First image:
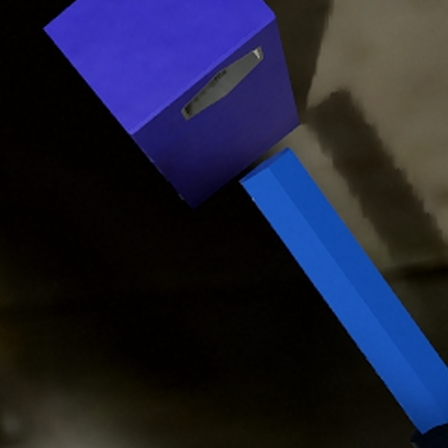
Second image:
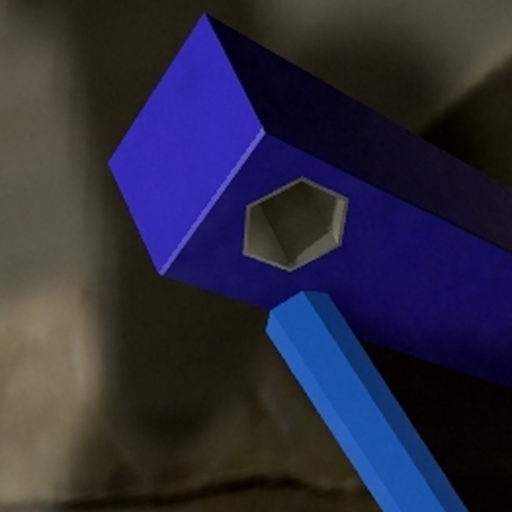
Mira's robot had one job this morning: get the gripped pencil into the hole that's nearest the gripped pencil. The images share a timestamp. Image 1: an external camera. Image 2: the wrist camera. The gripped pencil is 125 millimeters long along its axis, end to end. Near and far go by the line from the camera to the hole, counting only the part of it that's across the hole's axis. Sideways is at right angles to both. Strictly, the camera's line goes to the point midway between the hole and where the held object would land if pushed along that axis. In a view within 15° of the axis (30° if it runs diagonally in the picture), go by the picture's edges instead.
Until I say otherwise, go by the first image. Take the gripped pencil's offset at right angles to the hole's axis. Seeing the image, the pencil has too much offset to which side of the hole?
The left

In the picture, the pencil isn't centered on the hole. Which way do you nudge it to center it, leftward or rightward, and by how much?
Rightward, 3 mm

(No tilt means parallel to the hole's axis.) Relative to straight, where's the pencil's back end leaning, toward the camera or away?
It's leaning away from the camera.

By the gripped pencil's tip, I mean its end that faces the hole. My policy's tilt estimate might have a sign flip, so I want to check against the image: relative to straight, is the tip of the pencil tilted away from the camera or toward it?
The tip is tilted toward the camera.

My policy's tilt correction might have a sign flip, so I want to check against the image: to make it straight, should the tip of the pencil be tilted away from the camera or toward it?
The tip should be tilted away from the camera.

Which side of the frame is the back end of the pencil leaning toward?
Left

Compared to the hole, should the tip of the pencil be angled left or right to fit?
Left.

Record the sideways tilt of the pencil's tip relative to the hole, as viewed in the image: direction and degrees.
Right, 4°

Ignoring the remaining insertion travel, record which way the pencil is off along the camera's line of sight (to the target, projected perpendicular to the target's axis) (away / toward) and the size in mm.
Toward, 4 mm
